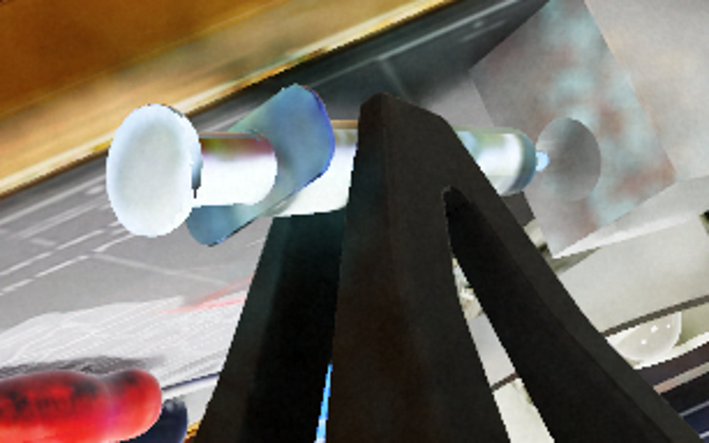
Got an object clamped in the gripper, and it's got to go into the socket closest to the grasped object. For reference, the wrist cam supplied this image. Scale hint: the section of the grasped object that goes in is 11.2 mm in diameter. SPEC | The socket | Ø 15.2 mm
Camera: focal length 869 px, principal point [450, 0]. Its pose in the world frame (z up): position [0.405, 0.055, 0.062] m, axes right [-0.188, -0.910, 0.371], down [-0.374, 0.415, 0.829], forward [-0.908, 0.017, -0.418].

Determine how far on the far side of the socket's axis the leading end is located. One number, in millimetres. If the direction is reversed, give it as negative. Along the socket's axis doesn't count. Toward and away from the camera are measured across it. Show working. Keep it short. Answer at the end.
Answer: Leading end at [540, 159], socket at [567, 158]
Gap along the axis ≈ 5.7 mm
Pushed straight in, it lands at [559, 157]
Its miss has a component of 7.2 px away from the camera
Scale that way ≈ 4.23 px/mm
Offset = 7.2 / 4.23 = 1.7 mm
Final answer: 1.7
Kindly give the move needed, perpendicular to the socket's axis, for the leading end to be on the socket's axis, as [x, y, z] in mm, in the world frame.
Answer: [0.9, -1.1, 1.1]
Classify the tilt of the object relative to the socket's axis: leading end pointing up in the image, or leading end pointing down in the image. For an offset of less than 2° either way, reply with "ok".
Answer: down
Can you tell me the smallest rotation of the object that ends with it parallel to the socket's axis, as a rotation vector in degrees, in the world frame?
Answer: [-1, 1, 14]
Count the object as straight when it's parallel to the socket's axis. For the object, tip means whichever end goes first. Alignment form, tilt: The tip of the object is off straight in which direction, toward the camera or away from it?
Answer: The tip is off straight by 13° away from the camera.
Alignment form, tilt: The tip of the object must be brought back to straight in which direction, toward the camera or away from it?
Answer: The tip must be brought back 13° toward the camera.
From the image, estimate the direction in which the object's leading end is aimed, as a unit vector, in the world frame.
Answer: [-0.91, -0.41, -0.03]
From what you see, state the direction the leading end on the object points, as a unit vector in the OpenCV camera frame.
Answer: [0.54, 0.14, 0.83]
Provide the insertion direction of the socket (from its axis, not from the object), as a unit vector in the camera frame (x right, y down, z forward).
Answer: [0.71, 0.04, 0.70]
